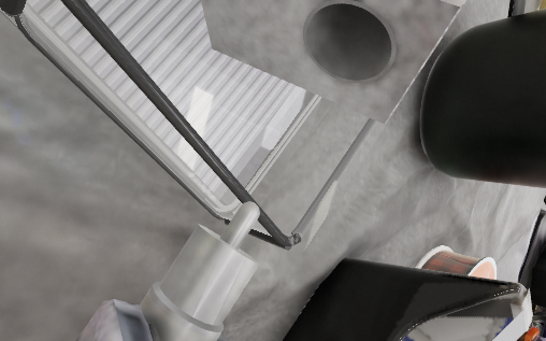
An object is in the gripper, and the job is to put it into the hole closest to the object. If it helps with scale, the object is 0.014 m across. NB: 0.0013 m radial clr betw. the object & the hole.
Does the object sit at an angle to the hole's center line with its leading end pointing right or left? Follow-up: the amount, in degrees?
right, 1 degree

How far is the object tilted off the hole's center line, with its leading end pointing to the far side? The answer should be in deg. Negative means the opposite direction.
-8

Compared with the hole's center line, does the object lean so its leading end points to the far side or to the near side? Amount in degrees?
near side, 8 degrees

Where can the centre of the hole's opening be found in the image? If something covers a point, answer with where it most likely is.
(346, 46)

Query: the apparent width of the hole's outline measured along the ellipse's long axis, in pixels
89 px

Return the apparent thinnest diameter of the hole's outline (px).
72 px

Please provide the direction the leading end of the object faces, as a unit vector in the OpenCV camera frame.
[0.54, -0.84, 0.03]

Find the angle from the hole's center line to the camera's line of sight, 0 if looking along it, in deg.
48 degrees

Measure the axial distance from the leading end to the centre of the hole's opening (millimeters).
35.2 mm

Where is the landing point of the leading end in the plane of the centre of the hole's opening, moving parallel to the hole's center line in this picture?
(350, 48)
